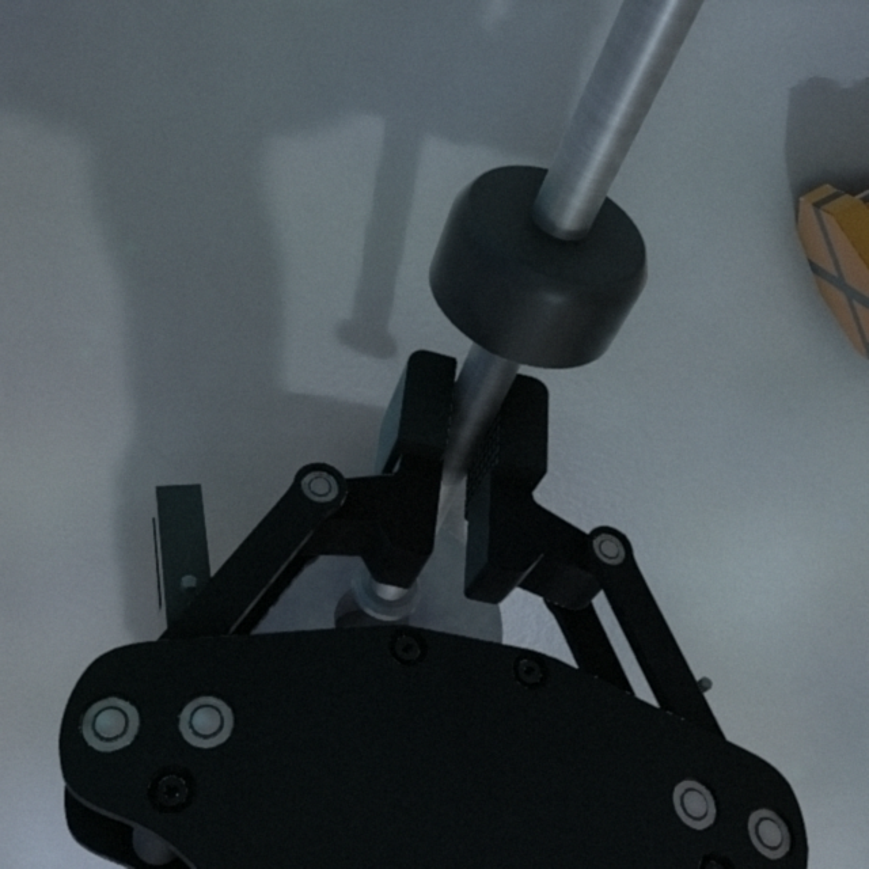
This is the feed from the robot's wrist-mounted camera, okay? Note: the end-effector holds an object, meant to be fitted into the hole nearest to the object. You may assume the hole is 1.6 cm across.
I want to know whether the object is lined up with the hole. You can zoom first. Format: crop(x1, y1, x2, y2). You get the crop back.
crop(310, 540, 470, 700)
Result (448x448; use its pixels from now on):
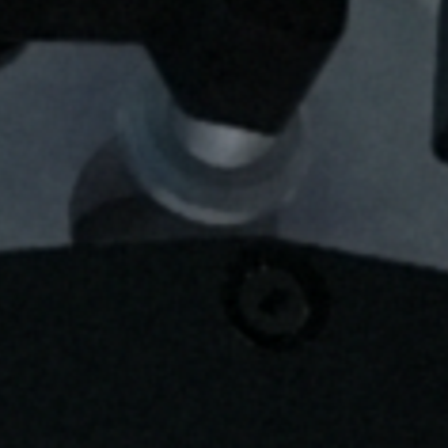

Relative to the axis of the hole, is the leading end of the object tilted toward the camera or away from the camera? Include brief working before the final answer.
If it were straight, the object would be seen about 26° from end-on
It's seen about 35° from end-on
Its tail end leans 35 - 26 = 9° away from the camera, so its leading end points toward the camera
=> toward

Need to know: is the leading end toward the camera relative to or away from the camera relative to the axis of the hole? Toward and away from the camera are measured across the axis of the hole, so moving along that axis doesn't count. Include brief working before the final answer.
Leading end at (208, 146), hole at (174, 219)
Gap along the axis ≈ 12.2 mm
Pushed straight in, it lands at (182, 212)
Its miss has a component of 9.7 px away from the camera
Scale that way ≈ 12.35 px/mm
Offset = 9.7 / 12.35 = 0.8 mm
=> away

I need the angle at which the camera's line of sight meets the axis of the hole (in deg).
24°

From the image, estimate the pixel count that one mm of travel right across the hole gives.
13.3

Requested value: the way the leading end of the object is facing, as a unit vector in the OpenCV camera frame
[-0.28, 0.64, 0.71]
